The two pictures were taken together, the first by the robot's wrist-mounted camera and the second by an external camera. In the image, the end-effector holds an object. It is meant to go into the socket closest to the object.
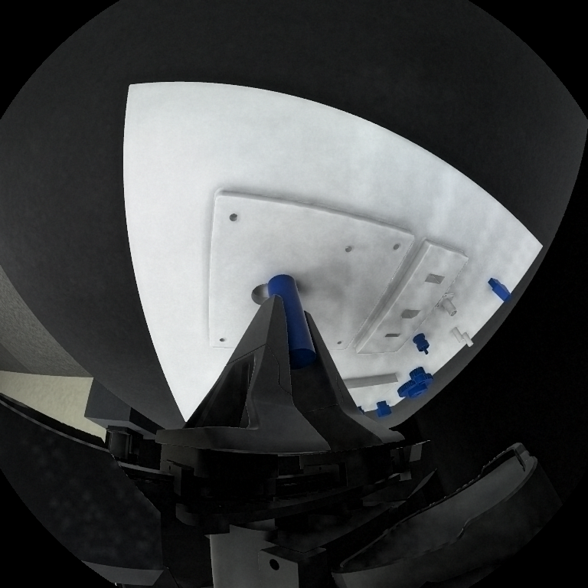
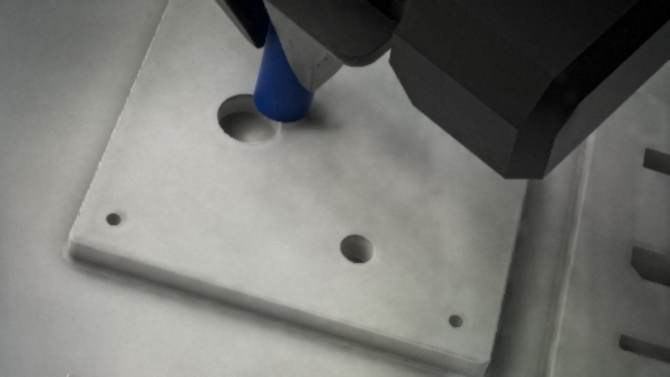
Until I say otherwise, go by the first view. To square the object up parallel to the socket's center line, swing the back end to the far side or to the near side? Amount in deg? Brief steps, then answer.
If it were straight, the object would be seen about 41° from end-on
It's seen about 40° from end-on
Its back end leans 41 - 40 = 1° to the near side, so its leading end points to the far side
Final answer: 1 degree to the far side
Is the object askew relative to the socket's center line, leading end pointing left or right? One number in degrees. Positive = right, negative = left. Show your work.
Leading end at (281, 285)
30 mm back along its center line: (290, 326)
If it were straight, that would be at (289, 327)
The difference has a component of 0.6 px right
At about 2.14 px/mm, that's 0.6 / 2.14 = 0.3 mm
Its back end leans asin(0.3 / 30) = 1° that way, so its leading end points left
Final answer: -1
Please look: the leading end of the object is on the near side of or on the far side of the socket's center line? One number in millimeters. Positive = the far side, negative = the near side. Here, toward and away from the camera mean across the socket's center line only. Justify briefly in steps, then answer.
The first view: leading end at (281, 285), socket at (266, 295)
The second view: leading end at (282, 101), socket at (249, 118)
Let g be the gap along the axis, d the offset away from the first view's camera, and s the offset to the right in the first view
s ≈ 9.2 mm
In the first view it looks -4.6 mm out along the axis: 0.69 g + 0.73 d - 0.04 s = -4.6
In the second view it looks 6.3 mm out along the axis: 0.66 g - 0.74 d + 0.16 s = 6.3
Solving: g = 0.4 mm, d = -6.2 mm
Final answer: -6.2
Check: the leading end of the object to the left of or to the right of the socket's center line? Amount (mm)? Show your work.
Leading end at (281, 285), socket at (266, 295)
Gap along the axis ≈ 0.4 mm
Pushed straight in, it lands at (281, 284)
Its miss has a component of 16.3 px right
Scale that way ≈ 1.76 px/mm
Offset = 16.3 / 1.76 = 9.3 mm
Final answer: 9.3 mm right
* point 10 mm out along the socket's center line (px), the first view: (267, 307)
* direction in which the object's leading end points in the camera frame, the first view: [-0.17, -0.66, 0.73]
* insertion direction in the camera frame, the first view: [-0.16, -0.68, 0.72]
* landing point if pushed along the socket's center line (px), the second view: (281, 102)
